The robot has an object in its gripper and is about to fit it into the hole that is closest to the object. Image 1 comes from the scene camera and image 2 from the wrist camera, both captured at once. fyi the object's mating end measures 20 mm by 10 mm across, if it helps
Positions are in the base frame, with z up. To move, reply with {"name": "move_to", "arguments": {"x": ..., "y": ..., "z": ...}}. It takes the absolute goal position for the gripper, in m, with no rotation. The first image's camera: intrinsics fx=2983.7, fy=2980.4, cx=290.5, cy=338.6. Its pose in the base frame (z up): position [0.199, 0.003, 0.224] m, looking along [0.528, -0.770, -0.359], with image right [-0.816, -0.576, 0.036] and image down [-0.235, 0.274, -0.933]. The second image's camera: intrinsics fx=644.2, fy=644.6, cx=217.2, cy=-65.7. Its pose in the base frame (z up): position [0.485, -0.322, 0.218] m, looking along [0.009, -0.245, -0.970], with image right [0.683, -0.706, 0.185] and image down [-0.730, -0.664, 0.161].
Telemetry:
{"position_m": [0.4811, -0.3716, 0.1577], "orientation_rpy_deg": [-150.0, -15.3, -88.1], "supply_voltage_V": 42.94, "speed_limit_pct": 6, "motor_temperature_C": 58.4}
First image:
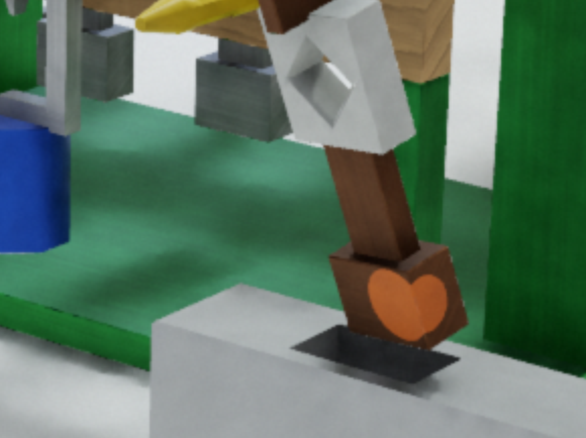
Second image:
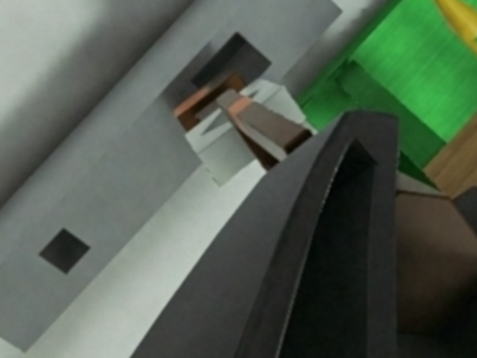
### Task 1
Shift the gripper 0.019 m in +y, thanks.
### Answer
{"name": "move_to", "arguments": {"x": 0.4811, "y": -0.3526, "z": 0.1577}}
